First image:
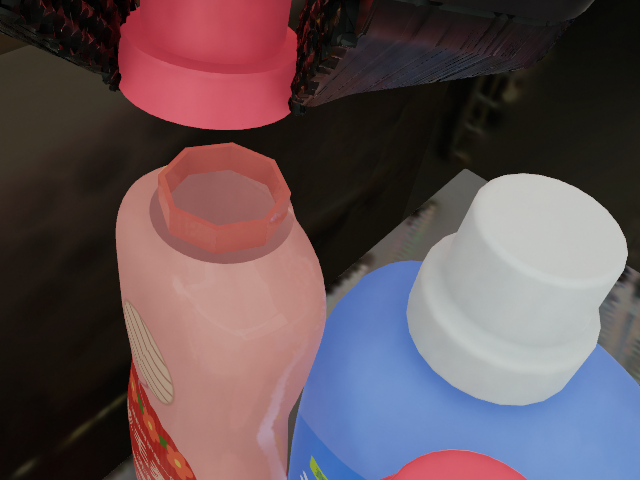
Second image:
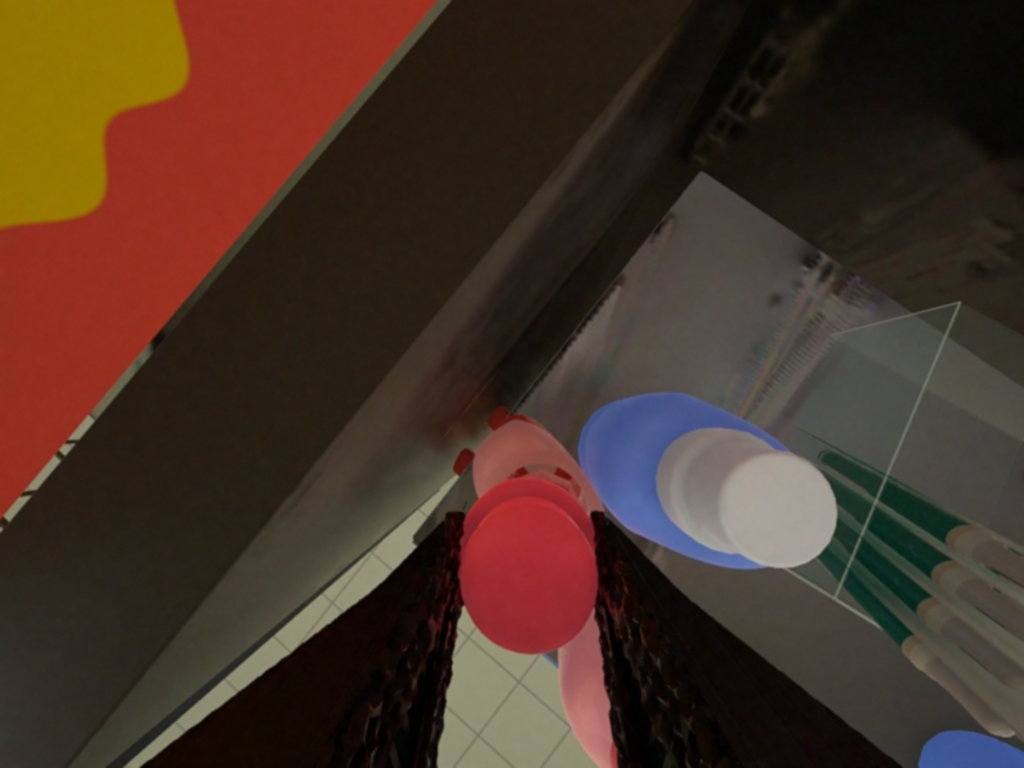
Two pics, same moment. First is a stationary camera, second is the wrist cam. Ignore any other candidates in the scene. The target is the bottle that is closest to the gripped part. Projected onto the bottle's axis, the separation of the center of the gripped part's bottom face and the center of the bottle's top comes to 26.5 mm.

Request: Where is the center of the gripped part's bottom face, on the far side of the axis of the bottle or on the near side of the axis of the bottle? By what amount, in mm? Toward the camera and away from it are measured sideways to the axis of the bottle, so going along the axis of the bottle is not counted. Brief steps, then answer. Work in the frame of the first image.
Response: The first image: leading end at (210, 83), bottle at (224, 183)
The second image: leading end at (527, 545), bottle at (541, 517)
Let g be the gap along the axis, d the offset away from the first image's camera, and s the offset to the right in the first image
s ≈ -4.5 mm
In the first image it looks 19.9 mm out along the axis: 0.74 g + 0.67 d + 0.01 s = 19.9
In the second image it looks 6.8 mm out along the axis: 0.28 g - 0.96 d + 0.03 s = 6.8
Solving: g = 26.5 mm, d = 0.5 mm
=> far side, 0.5 mm
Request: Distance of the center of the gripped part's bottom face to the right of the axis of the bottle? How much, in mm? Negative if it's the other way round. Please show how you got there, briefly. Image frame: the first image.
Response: Leading end at (210, 83), bottle at (224, 183)
Gap along the axis ≈ 26.5 mm
Pushed straight on, it lands at (205, 180)
Its miss has a component of 19.8 px left
Scale that way ≈ 4.36 px/mm
Offset = 19.8 / 4.36 = 4.5 mm
=> -4.5
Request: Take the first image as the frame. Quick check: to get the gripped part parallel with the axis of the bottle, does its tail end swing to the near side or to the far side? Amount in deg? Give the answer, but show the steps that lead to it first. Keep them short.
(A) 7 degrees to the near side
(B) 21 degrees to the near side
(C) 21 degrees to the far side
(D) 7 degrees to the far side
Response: If it were straight, the gripped part would be seen about 56° from end-on
It's seen about 63° from end-on
Its tail end leans 63 - 56 = 7° to the far side, so its leading end points to the near side
=> A
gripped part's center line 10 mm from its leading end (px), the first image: (213, 36)
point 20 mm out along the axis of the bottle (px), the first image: (230, 113)
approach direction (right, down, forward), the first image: [-0.16, 0.68, 0.71]
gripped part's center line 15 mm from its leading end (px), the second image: (528, 560)
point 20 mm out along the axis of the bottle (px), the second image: (543, 537)
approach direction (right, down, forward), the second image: [0.05, 0.08, 1.00]
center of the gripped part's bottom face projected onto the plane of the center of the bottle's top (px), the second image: (528, 516)
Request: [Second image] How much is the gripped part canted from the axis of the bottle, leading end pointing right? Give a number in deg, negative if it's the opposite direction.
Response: -1
